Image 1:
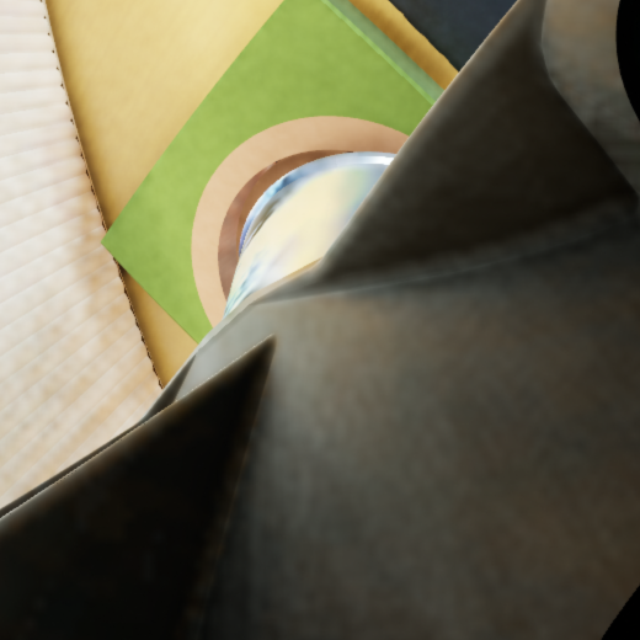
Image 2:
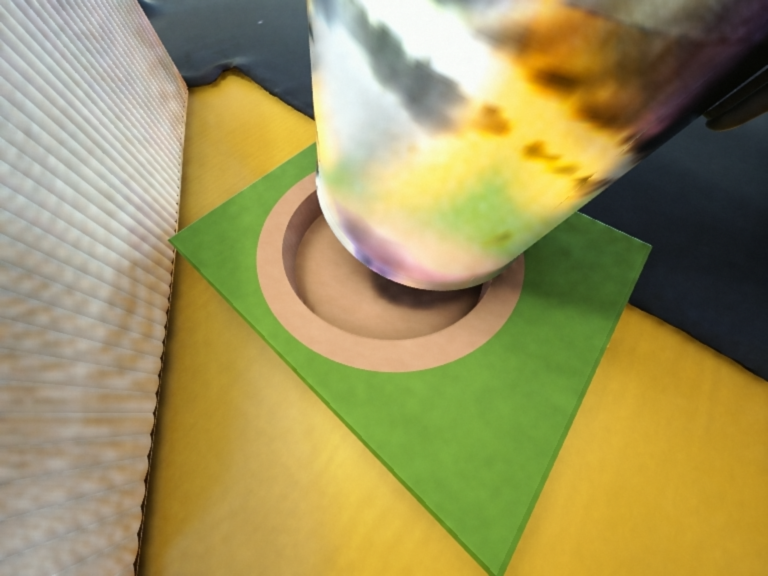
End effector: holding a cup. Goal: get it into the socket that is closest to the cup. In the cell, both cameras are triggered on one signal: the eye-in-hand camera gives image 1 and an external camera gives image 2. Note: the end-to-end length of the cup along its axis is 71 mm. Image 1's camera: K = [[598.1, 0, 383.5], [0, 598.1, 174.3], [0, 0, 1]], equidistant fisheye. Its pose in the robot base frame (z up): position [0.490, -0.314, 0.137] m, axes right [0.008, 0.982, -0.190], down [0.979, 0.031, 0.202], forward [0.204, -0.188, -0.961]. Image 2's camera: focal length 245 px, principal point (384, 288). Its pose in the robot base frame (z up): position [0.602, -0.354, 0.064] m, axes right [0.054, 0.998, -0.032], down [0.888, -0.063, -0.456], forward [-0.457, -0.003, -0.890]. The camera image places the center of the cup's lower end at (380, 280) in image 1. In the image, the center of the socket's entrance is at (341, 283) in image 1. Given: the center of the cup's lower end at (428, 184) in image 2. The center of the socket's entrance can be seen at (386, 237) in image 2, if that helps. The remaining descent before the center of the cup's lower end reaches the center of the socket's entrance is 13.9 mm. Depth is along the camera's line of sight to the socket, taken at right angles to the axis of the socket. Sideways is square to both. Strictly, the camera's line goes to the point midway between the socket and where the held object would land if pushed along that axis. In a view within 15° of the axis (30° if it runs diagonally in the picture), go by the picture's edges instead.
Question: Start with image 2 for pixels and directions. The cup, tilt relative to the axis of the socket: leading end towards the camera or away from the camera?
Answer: away

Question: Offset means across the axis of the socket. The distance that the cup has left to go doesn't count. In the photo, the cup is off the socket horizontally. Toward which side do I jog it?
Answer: The left side

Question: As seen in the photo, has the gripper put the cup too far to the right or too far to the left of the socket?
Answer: It has put it too far to the right.

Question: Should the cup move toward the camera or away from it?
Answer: toward

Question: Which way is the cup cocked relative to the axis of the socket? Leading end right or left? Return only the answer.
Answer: left

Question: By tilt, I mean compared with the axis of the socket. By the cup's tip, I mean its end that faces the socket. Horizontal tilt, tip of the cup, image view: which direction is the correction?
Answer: Right
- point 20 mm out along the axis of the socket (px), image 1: (318, 315)
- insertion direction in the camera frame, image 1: [0.19, -0.20, 0.96]
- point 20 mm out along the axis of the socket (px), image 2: (385, 188)
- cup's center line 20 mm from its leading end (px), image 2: (453, 127)
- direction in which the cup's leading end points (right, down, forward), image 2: [-0.10, 0.23, 0.97]
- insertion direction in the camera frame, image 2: [0.03, 0.46, 0.89]
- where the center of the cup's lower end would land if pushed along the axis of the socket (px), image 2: (423, 217)
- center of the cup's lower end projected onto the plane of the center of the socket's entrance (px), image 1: (390, 260)
